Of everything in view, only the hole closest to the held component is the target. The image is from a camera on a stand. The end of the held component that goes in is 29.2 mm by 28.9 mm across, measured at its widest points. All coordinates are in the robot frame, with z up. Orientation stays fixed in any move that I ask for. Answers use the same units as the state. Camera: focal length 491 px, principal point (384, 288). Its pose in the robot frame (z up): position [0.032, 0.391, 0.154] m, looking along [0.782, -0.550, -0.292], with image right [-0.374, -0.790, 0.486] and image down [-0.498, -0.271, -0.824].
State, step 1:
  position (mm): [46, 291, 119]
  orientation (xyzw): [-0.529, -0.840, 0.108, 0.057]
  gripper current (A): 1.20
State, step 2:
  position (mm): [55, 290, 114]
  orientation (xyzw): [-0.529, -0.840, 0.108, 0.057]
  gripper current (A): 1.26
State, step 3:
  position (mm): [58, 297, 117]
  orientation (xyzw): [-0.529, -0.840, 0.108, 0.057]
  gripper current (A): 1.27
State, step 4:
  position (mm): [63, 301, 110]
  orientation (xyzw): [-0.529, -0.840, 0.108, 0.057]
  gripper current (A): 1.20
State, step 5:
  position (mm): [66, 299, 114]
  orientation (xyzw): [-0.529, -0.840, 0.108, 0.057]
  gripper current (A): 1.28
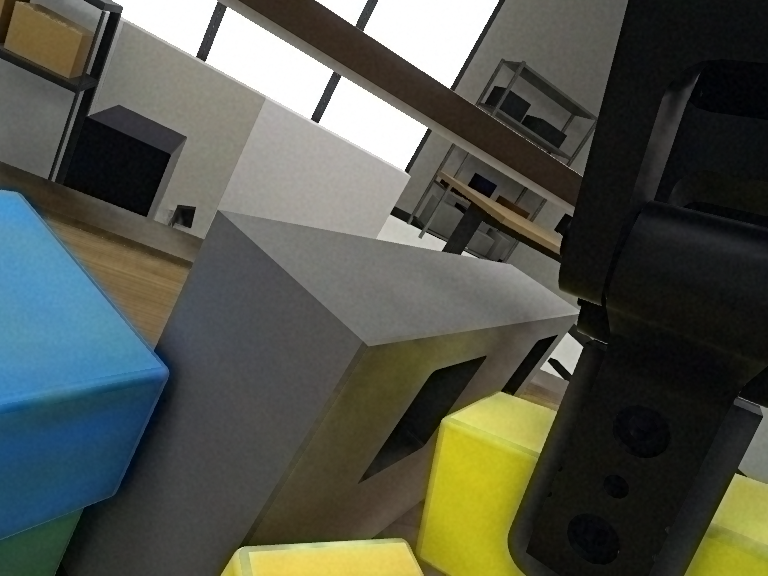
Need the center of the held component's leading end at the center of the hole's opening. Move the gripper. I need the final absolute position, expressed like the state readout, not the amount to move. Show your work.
Now at [66, 299, 114]
Move by [9, 6, 4]
x: 66 + 9 = 75
y: 299 + 6 = 305
z: 114 + 4 = 118
=> [75, 305, 118]

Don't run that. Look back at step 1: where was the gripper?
[46, 291, 119]

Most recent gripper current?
1.28 A
